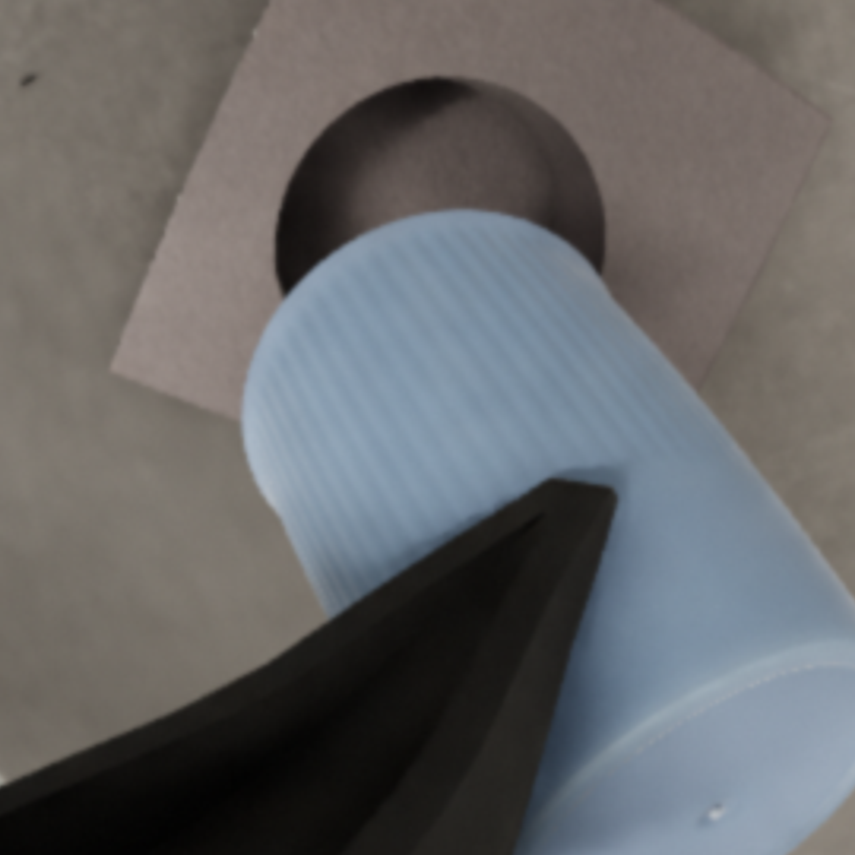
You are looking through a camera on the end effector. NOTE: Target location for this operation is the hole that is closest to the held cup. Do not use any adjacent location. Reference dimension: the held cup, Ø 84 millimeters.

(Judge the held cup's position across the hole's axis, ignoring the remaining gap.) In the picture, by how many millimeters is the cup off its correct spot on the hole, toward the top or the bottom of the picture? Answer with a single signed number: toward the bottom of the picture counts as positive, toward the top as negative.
+23.9 mm

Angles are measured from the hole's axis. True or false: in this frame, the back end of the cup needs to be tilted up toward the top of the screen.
True

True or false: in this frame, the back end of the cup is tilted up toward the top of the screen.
False

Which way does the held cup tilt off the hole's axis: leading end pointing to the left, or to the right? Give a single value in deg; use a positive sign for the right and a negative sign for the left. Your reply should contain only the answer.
-4

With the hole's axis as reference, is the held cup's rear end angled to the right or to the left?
Right

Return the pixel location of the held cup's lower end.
(442, 402)

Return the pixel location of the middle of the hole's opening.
(447, 249)

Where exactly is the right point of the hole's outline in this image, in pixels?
(605, 243)

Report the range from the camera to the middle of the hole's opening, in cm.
22.0 cm

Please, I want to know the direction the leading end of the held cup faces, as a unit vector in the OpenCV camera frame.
[-0.29, -0.40, 0.87]

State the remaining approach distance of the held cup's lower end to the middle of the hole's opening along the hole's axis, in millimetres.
Can't tell exactly from this far: probably 33 to 56 mm. A closer look would settle it.

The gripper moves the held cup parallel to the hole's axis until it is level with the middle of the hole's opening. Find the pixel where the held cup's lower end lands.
(404, 345)

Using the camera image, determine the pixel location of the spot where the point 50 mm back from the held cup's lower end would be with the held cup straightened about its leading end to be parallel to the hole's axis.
(517, 513)
